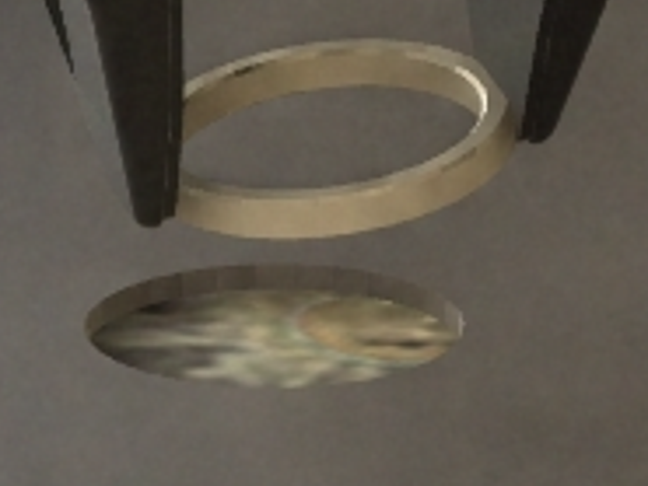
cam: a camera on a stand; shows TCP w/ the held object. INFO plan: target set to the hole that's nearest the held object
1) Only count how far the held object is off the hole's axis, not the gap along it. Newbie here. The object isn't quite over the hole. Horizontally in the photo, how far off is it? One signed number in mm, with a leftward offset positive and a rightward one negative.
-4.5 mm
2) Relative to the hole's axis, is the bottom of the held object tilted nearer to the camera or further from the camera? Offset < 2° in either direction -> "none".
further
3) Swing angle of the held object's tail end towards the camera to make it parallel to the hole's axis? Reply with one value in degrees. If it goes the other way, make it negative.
-8
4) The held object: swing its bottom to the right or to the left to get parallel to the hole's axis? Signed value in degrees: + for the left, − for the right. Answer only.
7
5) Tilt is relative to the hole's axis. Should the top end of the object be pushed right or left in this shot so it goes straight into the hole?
Right.
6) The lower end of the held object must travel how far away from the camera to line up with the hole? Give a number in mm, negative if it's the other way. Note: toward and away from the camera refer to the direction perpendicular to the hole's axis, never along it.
-4.3
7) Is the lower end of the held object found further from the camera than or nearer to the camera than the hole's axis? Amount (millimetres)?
4.3 mm further
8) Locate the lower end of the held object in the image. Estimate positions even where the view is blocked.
[328, 155]
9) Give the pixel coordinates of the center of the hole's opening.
[273, 324]
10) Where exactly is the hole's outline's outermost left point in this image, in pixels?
[82, 325]
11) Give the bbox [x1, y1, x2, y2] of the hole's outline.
[84, 264, 463, 387]
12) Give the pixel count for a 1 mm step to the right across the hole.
12.4
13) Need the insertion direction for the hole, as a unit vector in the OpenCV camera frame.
[0.01, 0.96, 0.27]
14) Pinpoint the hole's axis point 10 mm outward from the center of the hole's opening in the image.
[272, 206]
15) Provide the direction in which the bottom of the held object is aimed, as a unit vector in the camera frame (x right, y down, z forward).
[0.13, 0.91, 0.39]
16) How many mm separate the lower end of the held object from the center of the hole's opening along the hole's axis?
12.8 mm
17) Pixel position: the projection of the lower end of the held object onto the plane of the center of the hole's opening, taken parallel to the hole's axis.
[329, 306]
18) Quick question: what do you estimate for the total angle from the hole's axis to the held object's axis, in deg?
10
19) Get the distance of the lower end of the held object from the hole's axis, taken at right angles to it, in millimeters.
6.3
